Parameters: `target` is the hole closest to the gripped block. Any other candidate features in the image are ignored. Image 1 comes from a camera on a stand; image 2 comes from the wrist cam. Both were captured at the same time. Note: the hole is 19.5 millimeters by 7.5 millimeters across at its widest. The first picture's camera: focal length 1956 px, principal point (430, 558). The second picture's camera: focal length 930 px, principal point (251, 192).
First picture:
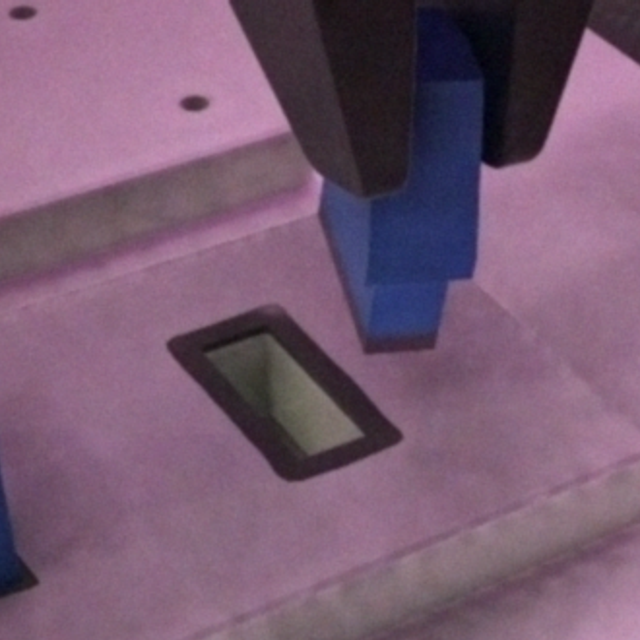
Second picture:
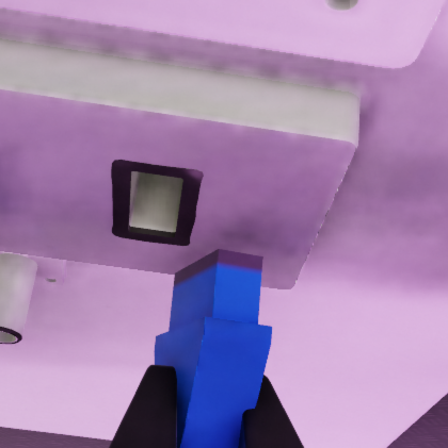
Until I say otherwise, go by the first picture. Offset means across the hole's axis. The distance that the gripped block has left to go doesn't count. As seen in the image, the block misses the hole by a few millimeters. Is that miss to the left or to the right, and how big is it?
To the right, 8.6 mm
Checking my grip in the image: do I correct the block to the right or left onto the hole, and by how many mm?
Left, 8.6 mm
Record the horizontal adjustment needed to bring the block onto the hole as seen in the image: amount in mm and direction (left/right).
8.6 mm left
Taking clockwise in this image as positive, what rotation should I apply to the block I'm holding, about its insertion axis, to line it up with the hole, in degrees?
-16.3°
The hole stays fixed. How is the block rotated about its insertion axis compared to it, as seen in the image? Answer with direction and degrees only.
clockwise 16.3 degrees
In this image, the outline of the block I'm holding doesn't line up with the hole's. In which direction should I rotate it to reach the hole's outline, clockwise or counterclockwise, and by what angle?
Counterclockwise, 16.3°.
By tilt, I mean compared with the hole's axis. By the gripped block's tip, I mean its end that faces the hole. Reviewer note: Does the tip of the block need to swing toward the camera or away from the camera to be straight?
The tip needs to swing 8.4° toward the camera.
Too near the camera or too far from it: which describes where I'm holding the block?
Too far from it.
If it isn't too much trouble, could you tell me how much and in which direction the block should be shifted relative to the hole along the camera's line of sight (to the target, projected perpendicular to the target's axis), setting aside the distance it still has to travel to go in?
5.3 mm toward the camera
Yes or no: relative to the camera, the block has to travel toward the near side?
Yes
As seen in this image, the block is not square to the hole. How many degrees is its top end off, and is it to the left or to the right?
7.2 degrees, to the right
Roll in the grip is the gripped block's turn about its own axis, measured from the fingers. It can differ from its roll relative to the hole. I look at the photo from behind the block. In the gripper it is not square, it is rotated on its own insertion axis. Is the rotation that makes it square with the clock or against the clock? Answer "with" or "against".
against
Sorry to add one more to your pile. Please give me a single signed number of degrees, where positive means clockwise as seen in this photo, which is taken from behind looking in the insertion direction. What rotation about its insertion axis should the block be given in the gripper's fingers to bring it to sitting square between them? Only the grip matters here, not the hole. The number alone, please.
-13.6
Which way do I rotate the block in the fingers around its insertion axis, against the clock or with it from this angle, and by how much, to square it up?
Against the clock, 13.6°
